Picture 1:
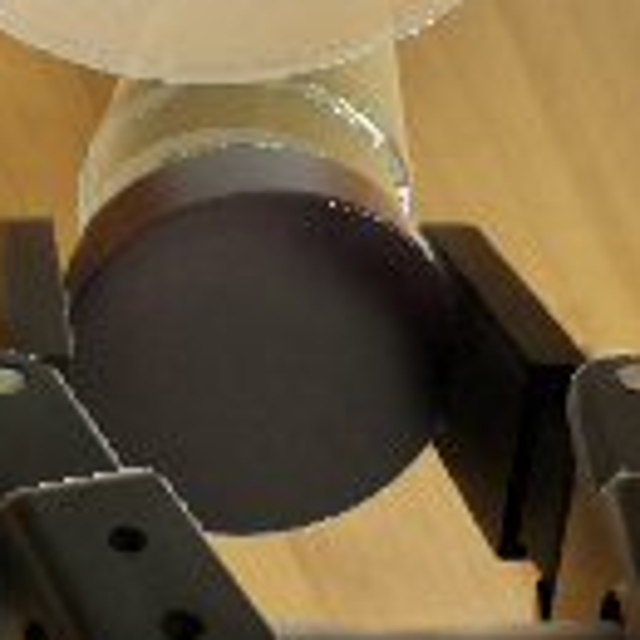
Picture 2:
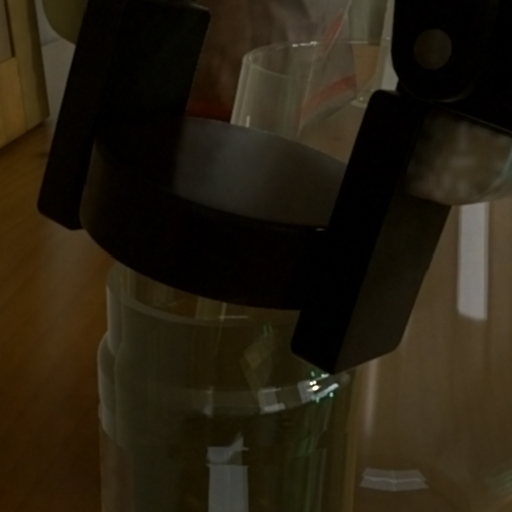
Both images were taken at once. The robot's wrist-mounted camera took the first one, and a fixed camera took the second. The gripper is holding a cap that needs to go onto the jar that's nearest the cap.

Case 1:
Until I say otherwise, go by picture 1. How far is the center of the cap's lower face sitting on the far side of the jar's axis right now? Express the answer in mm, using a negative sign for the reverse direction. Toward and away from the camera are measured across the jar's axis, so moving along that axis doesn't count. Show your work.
Picture 1: leading end at (240, 318), jar at (239, 269)
Picture 2: leading end at (227, 240), jar at (232, 276)
Let g be the gap along the axis, d the offset away from picture 1's camera, and s the offset to the right in picture 1
s ≈ 0.6 mm
In picture 1 it looks 5.6 mm out along the axis: 0.56 g + 0.83 d = 5.6
In picture 2 it looks 5.3 mm out along the axis: 0.93 g - 0.29 d - 0.21 s = 5.3
Solving: g = 6.6 mm, d = 2.3 mm
=> +2.3
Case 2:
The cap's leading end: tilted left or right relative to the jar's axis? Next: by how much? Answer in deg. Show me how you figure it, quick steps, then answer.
Leading end at (240, 318)
10 mm back along its center line: (255, 366)
If it were straight, that would be at (236, 372)
The difference has a component of 18.5 px right
At about 9.35 px/mm, that's 18.5 / 9.35 = 2.0 mm
Its tail end leans asin(2.0 / 10) = 12° that way, so its leading end points left
=> left, 12°
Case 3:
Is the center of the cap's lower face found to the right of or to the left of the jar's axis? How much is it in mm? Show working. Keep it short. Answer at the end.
Leading end at (240, 318), jar at (239, 269)
Gap along the axis ≈ 6.6 mm
Pushed straight on, it lands at (242, 285)
Its miss has a component of 4.8 px right
Scale that way ≈ 8.56 px/mm
Offset = 4.8 / 8.56 = 0.6 mm
=> right, 0.6 mm
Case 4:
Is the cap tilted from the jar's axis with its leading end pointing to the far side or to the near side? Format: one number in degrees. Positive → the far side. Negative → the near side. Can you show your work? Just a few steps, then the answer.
Leading end at (240, 318)
10 mm back along its center line: (255, 366)
If it were straight, that would be at (236, 372)
The difference has a component of 6.3 px to the near side
At about 7.33 px/mm, that's 6.3 / 7.33 = 0.9 mm
Its tail end leans asin(0.9 / 10) = 5° that way, so its leading end points to the far side
=> +5
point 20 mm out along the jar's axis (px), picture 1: (231, 375)
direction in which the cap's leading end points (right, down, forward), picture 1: [-0.03, -0.42, 0.91]
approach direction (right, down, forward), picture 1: [0.17, -0.49, 0.85]
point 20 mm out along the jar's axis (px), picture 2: (235, 149)
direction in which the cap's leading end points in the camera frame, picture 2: [-0.25, 0.90, 0.37]
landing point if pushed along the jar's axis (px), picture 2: (227, 281)
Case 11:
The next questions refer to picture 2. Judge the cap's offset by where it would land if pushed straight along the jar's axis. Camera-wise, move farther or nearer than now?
Farther
